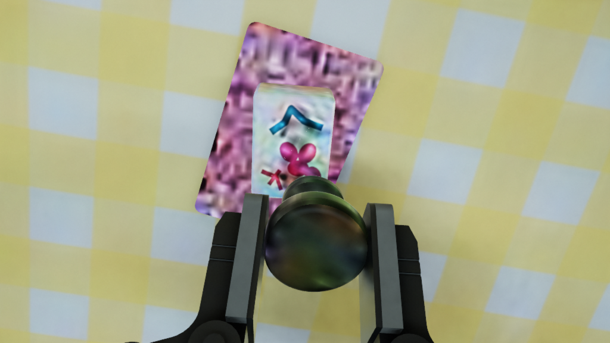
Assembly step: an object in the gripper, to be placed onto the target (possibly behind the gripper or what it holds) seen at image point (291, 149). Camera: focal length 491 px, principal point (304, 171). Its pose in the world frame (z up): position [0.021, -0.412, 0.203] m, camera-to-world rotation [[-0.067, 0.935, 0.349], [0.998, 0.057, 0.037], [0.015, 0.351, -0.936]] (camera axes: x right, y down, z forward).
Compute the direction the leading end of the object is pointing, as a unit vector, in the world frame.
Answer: [-0.05, 0.01, -1.00]

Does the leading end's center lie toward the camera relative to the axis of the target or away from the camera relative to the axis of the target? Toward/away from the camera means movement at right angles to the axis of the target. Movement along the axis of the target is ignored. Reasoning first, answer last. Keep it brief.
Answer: Leading end at (313, 203), target at (291, 149)
Gap along the axis ≈ 31.5 mm
Pushed straight on, it lands at (310, 170)
Its miss has a component of 21.4 px away from the camera
Scale that way ≈ 2.44 px/mm
Offset = 21.4 / 2.44 = 8.8 mm
Final answer: away

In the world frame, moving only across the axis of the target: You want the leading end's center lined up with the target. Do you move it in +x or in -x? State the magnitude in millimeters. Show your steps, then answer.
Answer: Move right ≈ -7.2 mm, along [-0.09, 1.00, 0.00]
Move away from the camera ≈ -8.7 mm, along [1.00, 0.09, 0.00]
x: -7.2 × -0.09 + -8.7 × 1.0 = -8.1 mm
Final answer: -x, 8.1 mm

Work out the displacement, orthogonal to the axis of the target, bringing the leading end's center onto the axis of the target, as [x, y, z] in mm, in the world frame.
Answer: [-8.1, -8.0, 0.0]

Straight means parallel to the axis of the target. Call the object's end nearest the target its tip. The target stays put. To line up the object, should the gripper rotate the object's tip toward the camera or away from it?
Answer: Rotate the tip 3° away from the camera.

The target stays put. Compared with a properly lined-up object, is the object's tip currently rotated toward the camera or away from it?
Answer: The tip is rotated 3° toward the camera.

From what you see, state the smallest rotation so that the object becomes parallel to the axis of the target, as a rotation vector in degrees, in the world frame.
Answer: [-1, -3, 0]

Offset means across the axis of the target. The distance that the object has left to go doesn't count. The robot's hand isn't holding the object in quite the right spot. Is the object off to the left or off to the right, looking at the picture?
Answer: It's off to the right.

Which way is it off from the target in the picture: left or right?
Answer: Right
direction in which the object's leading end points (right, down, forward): [0.00, -0.40, 0.92]
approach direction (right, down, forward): [-0.01, -0.35, 0.94]
